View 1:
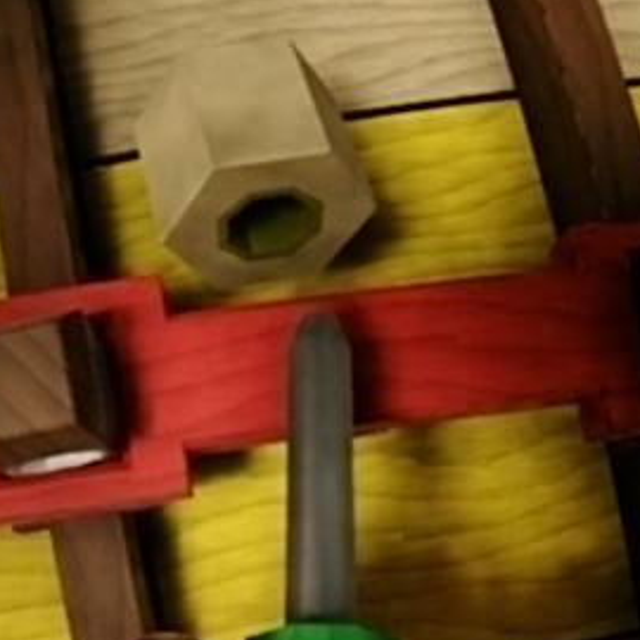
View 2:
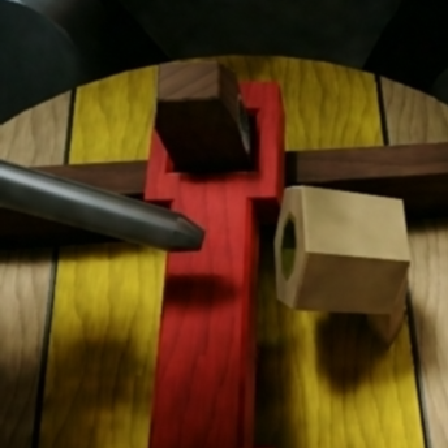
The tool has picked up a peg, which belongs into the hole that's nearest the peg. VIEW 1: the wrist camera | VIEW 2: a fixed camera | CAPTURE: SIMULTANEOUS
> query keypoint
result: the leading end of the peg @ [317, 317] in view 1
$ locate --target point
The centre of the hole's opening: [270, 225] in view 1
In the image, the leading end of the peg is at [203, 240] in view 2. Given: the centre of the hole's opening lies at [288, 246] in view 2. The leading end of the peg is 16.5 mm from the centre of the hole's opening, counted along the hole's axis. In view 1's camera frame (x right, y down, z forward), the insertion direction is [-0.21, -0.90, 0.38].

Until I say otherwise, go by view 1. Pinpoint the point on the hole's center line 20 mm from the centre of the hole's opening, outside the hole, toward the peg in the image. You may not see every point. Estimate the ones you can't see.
[309, 357]

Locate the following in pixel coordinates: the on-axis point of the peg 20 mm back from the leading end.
[319, 476]

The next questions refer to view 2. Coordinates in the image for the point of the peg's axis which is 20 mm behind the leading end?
[83, 206]

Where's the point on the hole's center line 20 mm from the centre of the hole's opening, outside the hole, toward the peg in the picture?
[182, 236]

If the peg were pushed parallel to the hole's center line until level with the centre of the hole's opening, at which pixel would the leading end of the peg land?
[291, 248]

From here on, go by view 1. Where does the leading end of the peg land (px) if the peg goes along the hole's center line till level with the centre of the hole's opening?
[284, 210]

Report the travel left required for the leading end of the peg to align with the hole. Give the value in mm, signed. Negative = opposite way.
2.2

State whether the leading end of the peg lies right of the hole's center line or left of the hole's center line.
Right

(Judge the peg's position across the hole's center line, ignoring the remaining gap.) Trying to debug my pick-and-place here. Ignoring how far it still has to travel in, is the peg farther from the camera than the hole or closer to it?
Closer

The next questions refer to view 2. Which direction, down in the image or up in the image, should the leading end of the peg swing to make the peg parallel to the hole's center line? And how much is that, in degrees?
11.5° up

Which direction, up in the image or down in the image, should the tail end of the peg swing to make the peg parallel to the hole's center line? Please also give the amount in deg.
11.5° down
